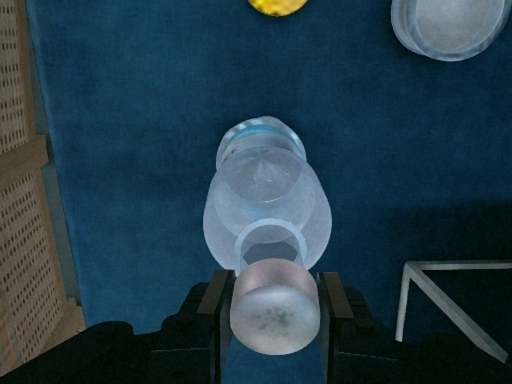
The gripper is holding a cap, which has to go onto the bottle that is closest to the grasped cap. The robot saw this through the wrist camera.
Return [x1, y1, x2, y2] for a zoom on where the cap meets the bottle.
[200, 190, 380, 370]
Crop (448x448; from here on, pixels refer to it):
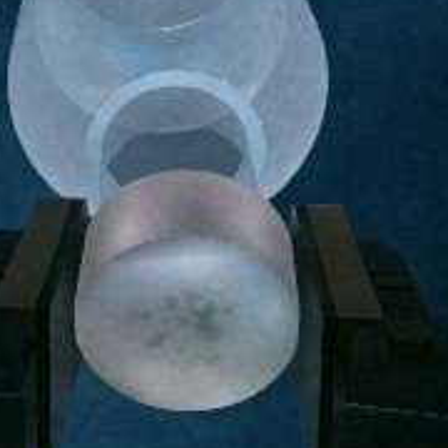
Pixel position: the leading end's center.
(187, 257)
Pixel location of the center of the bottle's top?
(174, 152)
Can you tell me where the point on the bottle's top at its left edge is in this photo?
(83, 162)
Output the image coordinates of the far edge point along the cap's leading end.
(196, 338)
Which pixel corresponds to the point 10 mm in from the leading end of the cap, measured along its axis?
(186, 304)
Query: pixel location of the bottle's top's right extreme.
(266, 143)
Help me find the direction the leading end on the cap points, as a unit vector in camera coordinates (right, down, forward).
[0.05, -0.43, 0.90]
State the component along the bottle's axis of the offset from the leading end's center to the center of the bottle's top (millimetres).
31.6
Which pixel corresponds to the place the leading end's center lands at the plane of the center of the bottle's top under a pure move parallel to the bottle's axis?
(176, 149)
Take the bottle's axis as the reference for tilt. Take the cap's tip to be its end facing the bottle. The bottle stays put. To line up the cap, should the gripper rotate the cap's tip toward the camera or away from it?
Rotate the tip 3° away from the camera.
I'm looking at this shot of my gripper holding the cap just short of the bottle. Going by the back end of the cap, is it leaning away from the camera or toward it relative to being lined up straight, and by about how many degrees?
Away from the camera, 3°
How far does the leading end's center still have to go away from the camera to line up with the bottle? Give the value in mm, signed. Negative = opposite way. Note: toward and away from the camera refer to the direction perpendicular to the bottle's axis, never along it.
+0.5
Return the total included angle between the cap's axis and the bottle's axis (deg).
5
